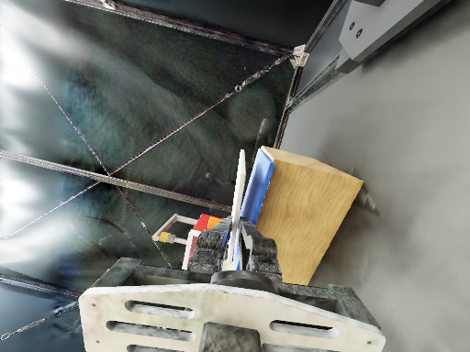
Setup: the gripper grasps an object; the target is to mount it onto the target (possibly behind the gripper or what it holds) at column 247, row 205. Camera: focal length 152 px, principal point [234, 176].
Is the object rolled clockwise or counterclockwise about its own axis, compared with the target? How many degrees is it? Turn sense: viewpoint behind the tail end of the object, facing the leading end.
clockwise, 7 degrees
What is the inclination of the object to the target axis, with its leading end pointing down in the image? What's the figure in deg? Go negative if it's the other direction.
-7
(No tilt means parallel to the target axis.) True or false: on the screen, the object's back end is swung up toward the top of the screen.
False
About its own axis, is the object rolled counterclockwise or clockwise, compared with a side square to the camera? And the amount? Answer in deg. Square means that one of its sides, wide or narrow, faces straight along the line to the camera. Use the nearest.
clockwise, 33 degrees
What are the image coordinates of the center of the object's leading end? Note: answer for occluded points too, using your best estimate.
[238, 202]
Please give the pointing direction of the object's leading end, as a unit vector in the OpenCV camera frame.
[0.99, 0.13, 0.01]
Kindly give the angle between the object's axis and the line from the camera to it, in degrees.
87 degrees
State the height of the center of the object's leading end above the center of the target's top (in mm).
14.7 mm
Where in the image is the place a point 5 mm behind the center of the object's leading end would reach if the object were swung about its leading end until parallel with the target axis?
[235, 201]
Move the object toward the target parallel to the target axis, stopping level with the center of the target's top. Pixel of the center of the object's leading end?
[248, 204]
